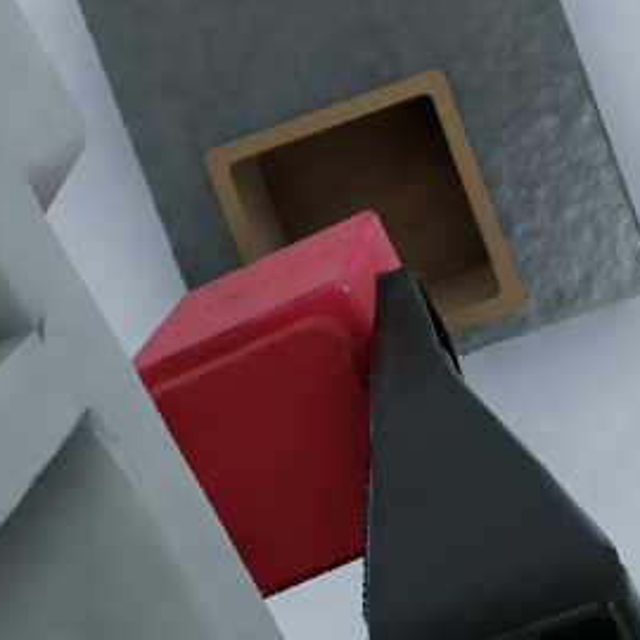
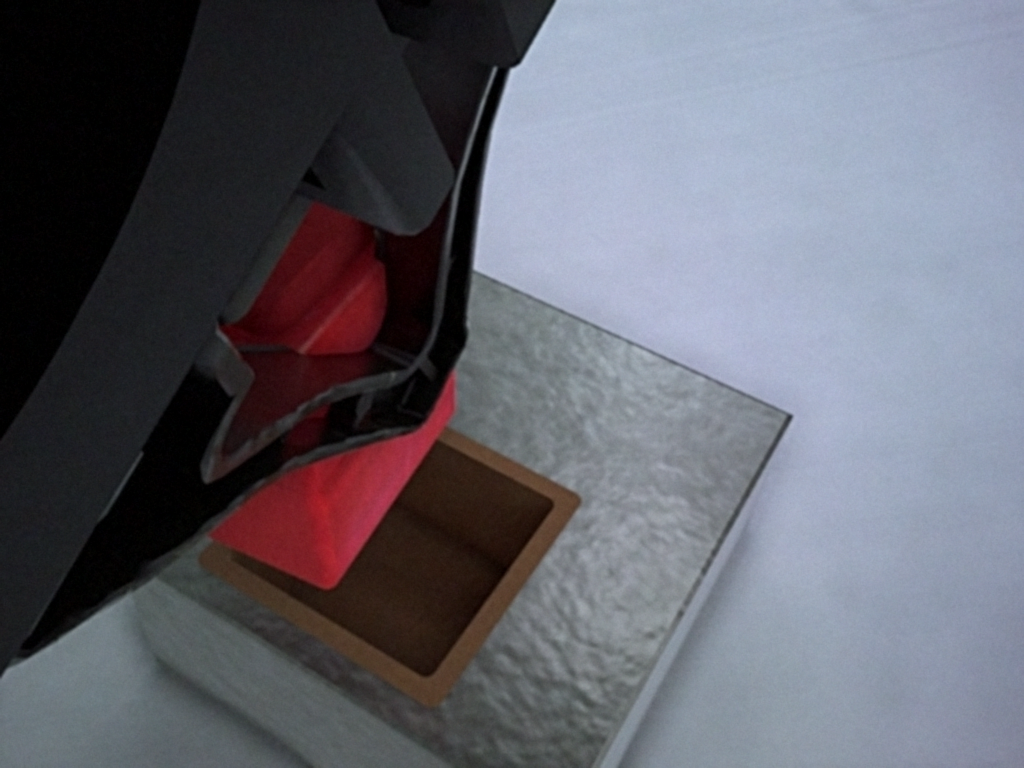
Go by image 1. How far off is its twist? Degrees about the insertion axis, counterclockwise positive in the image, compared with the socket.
+6
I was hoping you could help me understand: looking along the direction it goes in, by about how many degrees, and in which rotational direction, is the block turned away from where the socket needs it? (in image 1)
6° counterclockwise
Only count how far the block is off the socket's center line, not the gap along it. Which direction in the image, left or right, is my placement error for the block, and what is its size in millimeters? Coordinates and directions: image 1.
Left, 4 mm
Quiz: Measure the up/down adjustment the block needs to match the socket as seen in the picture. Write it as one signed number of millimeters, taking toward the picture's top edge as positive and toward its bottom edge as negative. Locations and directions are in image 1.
+13 mm
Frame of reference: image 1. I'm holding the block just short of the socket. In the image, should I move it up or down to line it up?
up
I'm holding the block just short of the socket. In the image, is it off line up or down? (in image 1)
down
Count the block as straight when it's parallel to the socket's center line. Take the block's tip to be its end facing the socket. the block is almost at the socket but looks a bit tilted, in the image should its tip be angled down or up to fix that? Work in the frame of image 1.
its tip should be angled down.
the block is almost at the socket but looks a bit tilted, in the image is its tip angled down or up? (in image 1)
its tip is angled up.
